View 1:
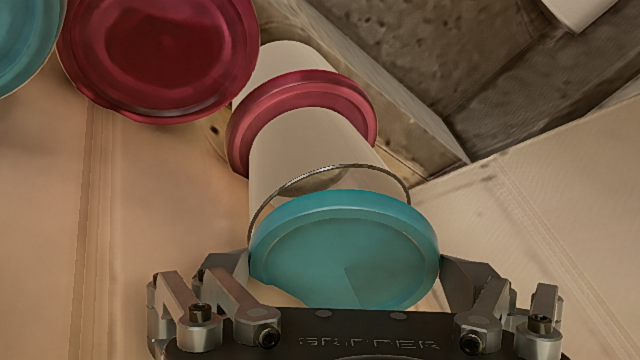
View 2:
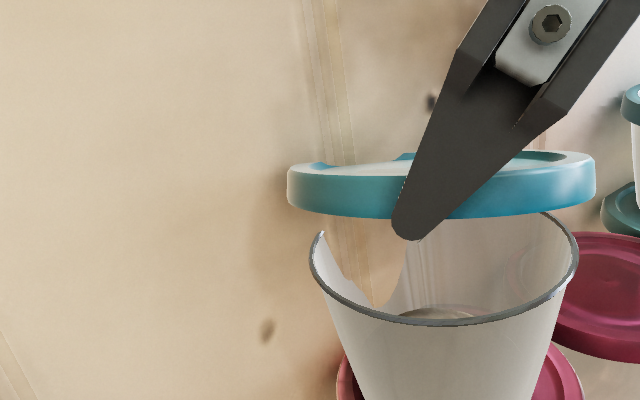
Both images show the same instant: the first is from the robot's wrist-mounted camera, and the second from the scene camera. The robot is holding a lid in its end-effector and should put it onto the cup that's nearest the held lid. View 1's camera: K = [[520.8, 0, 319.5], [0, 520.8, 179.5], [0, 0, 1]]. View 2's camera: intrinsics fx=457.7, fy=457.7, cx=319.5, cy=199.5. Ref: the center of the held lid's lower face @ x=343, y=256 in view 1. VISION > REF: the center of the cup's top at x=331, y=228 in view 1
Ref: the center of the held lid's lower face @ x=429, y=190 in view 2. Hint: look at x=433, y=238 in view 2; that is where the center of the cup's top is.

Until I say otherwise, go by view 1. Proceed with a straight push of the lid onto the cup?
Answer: Not yet. Tilt the lid's tail end 15 degrees to the right and 6 degrees further from the camera, pivoting on its leading end. Then push it straight on.
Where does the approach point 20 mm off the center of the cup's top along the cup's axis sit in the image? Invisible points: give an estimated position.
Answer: x=344, y=263
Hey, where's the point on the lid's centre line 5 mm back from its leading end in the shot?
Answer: x=343, y=266
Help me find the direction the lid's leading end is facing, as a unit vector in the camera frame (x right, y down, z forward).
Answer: [0.01, -0.68, 0.73]
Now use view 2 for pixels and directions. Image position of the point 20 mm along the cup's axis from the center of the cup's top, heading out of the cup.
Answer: x=430, y=176
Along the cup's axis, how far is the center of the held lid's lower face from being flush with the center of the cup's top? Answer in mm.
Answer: 16.0 mm
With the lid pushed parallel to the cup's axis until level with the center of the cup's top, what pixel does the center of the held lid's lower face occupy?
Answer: x=432, y=239
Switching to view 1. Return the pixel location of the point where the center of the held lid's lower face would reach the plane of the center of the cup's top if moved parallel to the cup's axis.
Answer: x=333, y=228
